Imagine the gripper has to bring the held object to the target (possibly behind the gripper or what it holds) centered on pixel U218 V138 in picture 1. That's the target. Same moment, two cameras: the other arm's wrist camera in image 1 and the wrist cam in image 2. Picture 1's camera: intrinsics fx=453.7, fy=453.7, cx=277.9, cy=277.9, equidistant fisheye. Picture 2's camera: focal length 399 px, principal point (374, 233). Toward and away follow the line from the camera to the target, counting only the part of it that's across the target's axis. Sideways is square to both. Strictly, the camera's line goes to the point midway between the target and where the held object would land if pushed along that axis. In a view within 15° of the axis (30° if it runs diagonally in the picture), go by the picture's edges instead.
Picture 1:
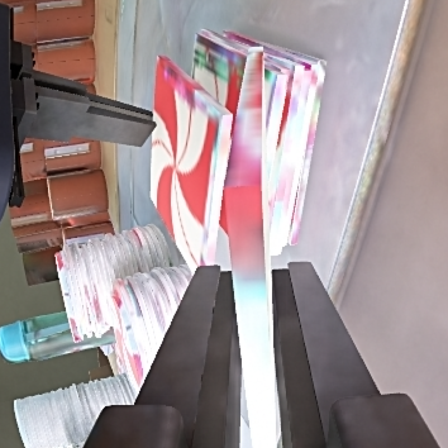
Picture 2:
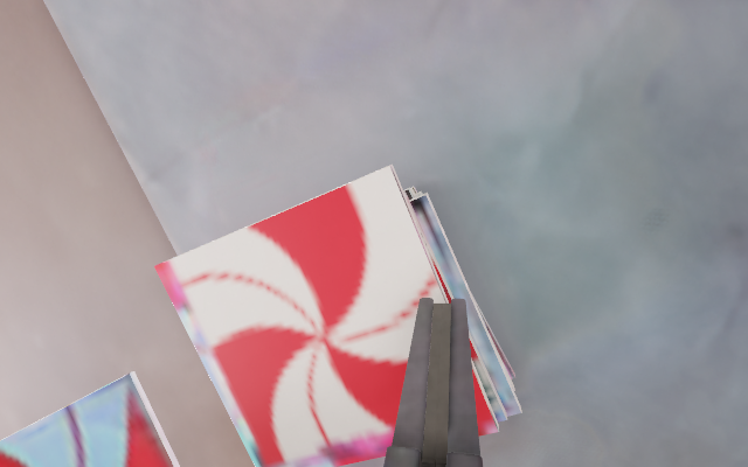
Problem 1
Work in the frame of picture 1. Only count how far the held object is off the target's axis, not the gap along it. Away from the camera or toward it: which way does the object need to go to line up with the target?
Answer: toward
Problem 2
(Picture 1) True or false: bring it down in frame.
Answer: False
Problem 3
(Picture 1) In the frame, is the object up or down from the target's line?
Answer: It's down from the line in the frame.
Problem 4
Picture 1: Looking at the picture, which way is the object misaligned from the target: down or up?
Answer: Down
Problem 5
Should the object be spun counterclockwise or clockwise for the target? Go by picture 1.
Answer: Counterclockwise
